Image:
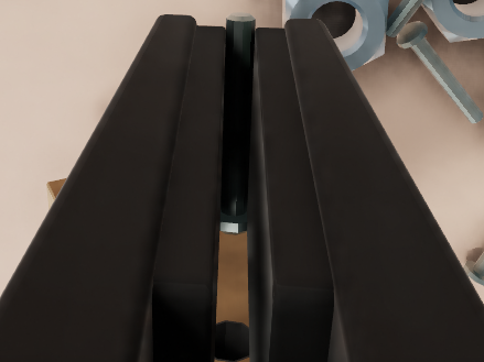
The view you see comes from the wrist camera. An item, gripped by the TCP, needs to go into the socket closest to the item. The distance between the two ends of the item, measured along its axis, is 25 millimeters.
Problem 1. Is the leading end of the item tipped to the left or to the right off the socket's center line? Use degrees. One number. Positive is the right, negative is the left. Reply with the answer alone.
-1
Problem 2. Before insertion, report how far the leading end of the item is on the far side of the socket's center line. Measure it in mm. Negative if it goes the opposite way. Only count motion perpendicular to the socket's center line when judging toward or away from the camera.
-3.8
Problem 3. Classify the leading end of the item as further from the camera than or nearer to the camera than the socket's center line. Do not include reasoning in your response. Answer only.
Nearer
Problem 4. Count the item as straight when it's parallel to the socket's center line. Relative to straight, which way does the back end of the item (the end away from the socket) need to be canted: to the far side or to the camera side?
Camera side
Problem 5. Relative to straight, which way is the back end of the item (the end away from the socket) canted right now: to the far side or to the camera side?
Far side
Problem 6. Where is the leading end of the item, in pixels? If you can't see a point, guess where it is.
[232, 229]
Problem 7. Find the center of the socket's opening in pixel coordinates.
[229, 340]
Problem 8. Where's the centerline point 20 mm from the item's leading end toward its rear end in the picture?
[239, 59]
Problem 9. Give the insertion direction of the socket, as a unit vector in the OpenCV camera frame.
[-0.01, 0.92, 0.40]
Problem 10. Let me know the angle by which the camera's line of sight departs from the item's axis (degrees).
60°
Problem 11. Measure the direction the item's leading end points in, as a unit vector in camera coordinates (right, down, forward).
[-0.03, 0.95, 0.32]
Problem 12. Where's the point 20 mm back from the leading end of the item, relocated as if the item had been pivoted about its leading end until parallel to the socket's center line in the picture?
[237, 64]
